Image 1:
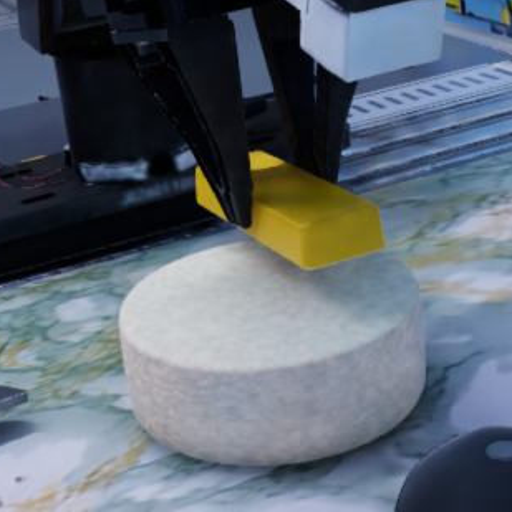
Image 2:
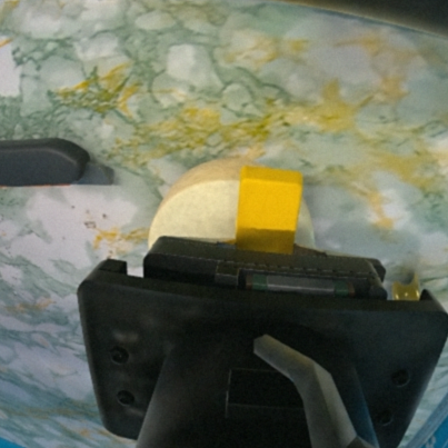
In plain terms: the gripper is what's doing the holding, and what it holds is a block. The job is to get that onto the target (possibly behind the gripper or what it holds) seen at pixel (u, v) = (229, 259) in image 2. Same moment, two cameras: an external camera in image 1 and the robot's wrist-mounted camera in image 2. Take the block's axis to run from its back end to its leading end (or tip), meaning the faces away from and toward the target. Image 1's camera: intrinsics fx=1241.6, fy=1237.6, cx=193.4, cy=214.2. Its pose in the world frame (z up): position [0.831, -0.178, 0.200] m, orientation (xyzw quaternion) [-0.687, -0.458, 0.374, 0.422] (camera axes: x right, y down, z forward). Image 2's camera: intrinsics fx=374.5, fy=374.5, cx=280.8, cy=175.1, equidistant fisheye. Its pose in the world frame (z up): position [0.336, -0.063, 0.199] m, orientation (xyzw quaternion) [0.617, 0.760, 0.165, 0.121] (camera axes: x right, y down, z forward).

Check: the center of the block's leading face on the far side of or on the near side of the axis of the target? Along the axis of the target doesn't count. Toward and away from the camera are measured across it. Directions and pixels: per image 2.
near side
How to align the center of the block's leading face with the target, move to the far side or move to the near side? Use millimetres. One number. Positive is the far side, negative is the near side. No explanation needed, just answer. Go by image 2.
+19.3
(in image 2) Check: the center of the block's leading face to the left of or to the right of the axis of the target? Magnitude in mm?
right, 17.5 mm
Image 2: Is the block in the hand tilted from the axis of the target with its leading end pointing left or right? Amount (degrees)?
0 degrees
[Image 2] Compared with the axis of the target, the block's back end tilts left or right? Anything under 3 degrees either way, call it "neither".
neither
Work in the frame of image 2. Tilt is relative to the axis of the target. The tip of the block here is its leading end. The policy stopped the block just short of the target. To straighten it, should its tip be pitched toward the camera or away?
Its tip should be pitched toward the camera.
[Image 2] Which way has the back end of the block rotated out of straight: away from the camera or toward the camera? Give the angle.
Toward the camera, 3°
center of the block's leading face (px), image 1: x=284, y=224
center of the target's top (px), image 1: x=266, y=294
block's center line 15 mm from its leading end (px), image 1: x=278, y=183
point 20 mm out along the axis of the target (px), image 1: x=260, y=239
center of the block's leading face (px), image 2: x=262, y=250
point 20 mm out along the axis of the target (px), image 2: x=226, y=280
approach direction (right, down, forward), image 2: [-0.02, -0.40, 0.92]
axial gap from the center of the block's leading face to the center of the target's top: 14.6 mm
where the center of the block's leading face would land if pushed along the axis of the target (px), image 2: x=263, y=235
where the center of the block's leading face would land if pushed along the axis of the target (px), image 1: x=288, y=261
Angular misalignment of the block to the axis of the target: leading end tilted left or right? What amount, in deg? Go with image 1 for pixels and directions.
right, 1 degree
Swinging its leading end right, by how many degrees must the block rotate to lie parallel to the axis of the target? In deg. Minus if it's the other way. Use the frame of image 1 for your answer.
-1
